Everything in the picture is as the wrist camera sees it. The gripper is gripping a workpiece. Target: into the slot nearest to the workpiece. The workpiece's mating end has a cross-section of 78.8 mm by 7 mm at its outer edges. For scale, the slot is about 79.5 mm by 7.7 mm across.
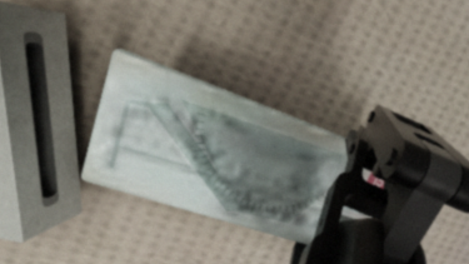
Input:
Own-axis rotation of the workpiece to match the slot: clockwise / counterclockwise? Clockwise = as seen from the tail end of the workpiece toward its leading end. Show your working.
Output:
Across its leading end, its midline runs from (82, 177) to (115, 47)
Matched to the slot, that would run from (79, 179) to (117, 47)
So it's rolled about 4° counterclockwise
=> clockwise
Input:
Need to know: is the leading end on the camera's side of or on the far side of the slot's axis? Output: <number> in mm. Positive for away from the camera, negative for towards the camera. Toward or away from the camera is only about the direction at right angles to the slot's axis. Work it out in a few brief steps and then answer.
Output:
Leading end at (97, 116), slot at (42, 123)
Gap along the axis ≈ 19.7 mm
Pushed straight in, it lands at (66, 112)
Its miss has a component of 21.2 px away from the camera
Scale that way ≈ 1.91 px/mm
Offset = 21.2 / 1.91 = 11.1 mm
=> +11.1
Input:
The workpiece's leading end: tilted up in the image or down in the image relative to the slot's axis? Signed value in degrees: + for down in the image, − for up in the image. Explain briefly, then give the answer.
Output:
Leading end at (97, 116)
50 mm back along its center line: (190, 148)
If it were straight, that would be at (183, 126)
The difference has a component of 21.9 px down in the image
At about 1.86 px/mm, that's 21.9 / 1.86 = 11.8 mm
Its tail end leans asin(11.8 / 50) = 14° that way, so its leading end points up in the image
=> -14
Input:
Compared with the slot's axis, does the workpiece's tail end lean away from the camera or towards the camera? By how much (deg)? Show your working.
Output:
If it were straight, the workpiece would be seen about 45° from end-on
It's seen about 68° from end-on
Its tail end leans 68 - 45 = 23° away from the camera, so its leading end points towards the camera
=> away, 23°
